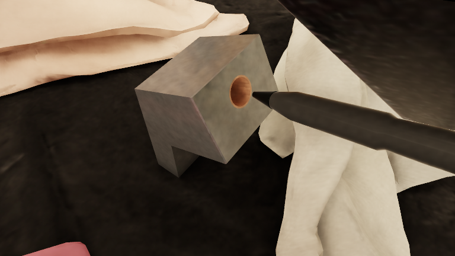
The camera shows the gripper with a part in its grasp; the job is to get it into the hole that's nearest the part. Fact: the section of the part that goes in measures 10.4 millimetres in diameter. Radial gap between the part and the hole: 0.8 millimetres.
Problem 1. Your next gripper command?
Swing the part's rear end 7° toward the top of the picture, pivoting on its leading end. Shift the part 1.8 mm to the far side. Then guide it straight in.
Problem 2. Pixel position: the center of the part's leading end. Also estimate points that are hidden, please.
[253, 94]
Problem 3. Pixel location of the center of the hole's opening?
[240, 91]
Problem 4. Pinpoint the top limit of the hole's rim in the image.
[242, 76]
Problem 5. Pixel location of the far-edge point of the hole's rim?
[250, 93]
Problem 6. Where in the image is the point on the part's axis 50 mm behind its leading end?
[387, 132]
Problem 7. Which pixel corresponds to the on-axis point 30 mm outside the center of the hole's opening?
[306, 99]
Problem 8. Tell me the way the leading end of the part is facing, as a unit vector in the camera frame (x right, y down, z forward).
[-0.68, -0.28, 0.67]
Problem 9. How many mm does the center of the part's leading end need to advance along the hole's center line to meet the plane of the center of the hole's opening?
8.4 mm
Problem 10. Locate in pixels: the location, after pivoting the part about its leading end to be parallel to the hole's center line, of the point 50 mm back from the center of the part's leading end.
[394, 111]
